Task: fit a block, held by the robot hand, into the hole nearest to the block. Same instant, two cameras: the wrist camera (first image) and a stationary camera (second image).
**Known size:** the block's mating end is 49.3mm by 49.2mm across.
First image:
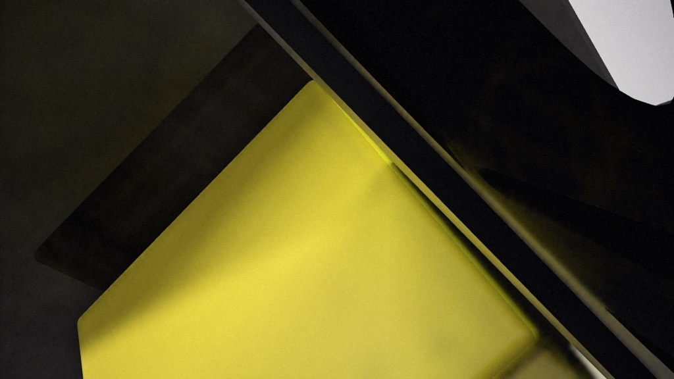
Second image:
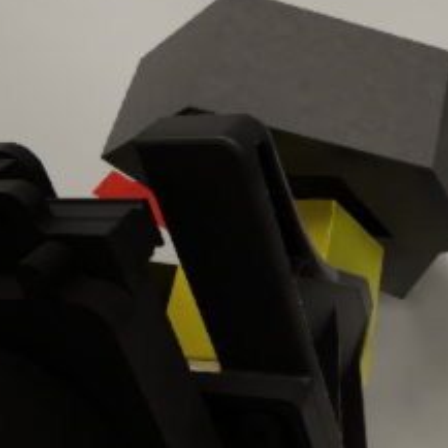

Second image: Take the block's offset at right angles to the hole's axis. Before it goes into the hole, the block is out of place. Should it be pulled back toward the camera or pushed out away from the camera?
Pulled back
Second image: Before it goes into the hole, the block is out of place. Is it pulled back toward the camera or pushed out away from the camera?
Pushed out
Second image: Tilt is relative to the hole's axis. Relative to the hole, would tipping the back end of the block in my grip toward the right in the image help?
No
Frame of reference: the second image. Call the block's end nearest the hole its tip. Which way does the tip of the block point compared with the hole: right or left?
Left
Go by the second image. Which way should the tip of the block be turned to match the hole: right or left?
Right
